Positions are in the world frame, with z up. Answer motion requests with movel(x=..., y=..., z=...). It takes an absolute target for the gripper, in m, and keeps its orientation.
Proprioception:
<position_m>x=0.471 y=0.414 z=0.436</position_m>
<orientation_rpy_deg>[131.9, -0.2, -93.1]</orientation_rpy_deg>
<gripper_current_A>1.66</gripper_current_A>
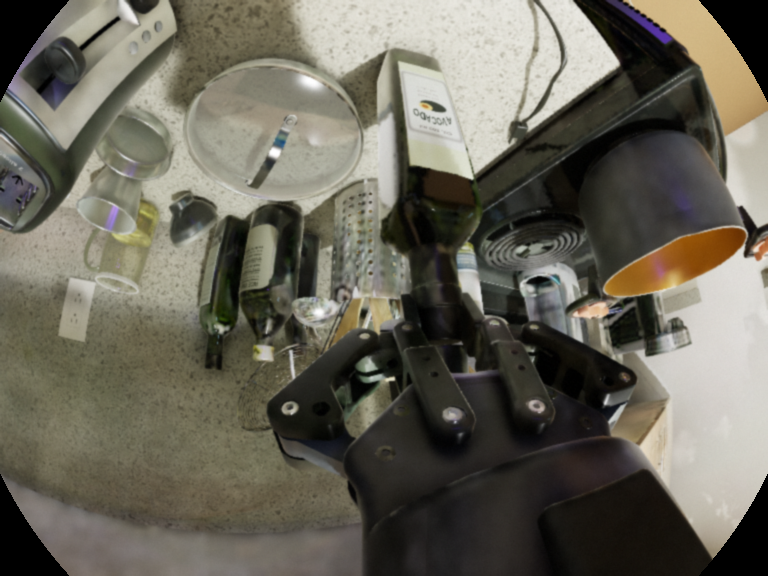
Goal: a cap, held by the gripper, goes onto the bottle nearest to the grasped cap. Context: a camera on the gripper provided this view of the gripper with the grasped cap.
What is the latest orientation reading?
[131.9, -0.2, -93.1]
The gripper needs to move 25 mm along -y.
movel(x=0.471, y=0.389, z=0.436)
